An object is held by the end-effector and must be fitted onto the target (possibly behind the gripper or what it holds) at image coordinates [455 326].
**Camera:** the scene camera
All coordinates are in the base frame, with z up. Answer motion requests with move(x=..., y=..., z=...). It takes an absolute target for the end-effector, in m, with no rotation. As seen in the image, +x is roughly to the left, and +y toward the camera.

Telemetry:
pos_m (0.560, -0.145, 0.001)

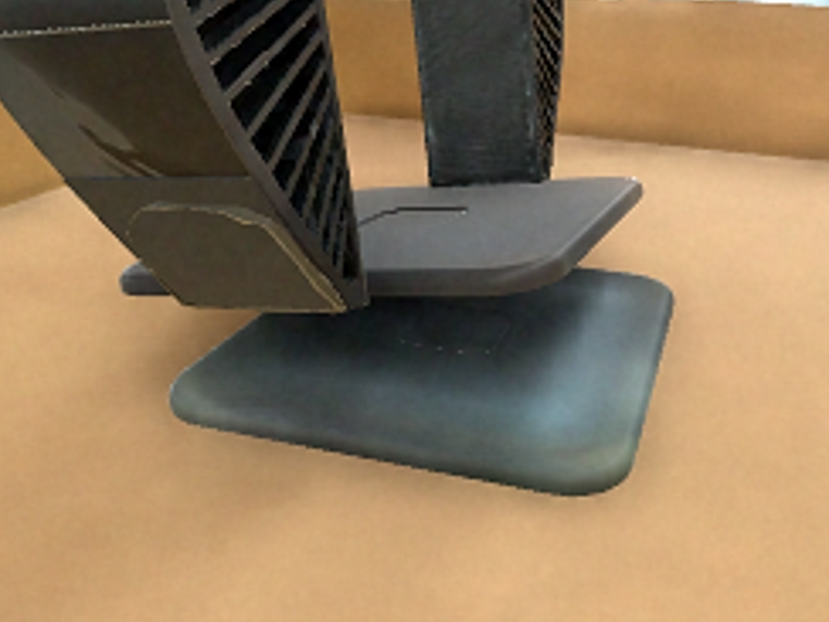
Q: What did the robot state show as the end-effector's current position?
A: (0.560, -0.145, 0.001)
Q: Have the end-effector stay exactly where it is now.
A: move(x=0.560, y=-0.145, z=0.001)
